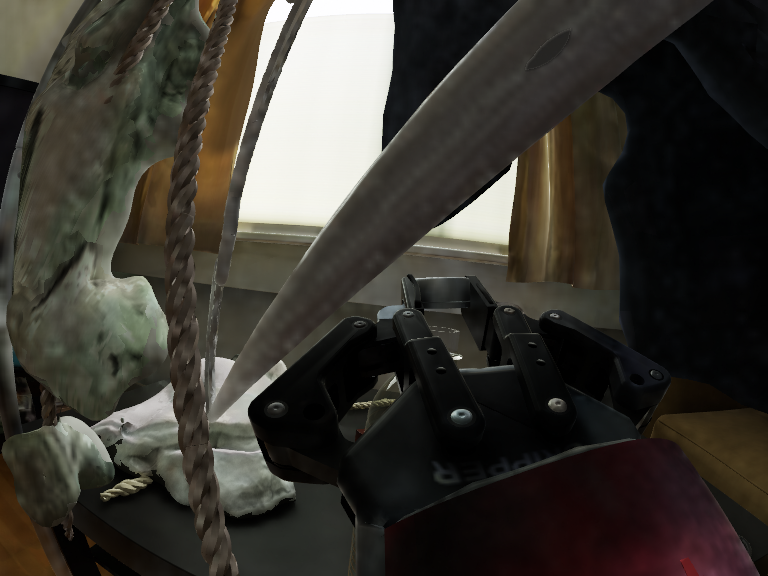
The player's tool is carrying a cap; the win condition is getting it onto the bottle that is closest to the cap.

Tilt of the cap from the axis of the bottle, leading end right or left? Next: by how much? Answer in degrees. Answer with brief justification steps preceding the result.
Leading end at (441, 306)
10 mm back along its center line: (441, 286)
If it were straight, that would be at (444, 286)
The difference has a component of 2.7 px left
At about 2.03 px/mm, that's 2.7 / 2.03 = 1.3 mm
Its upper end leans asin(1.3 / 10) = 7° that way, so its leading end points right
Answer: Right, 7°
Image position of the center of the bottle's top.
(438, 328)
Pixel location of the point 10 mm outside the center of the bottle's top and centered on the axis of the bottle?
(440, 310)
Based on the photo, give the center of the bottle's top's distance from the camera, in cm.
18.1 cm
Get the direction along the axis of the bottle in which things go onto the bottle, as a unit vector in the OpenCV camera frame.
[-0.11, 0.99, 0.01]
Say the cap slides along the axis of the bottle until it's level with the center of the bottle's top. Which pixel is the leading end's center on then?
(438, 331)
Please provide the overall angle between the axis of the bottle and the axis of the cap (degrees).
8°
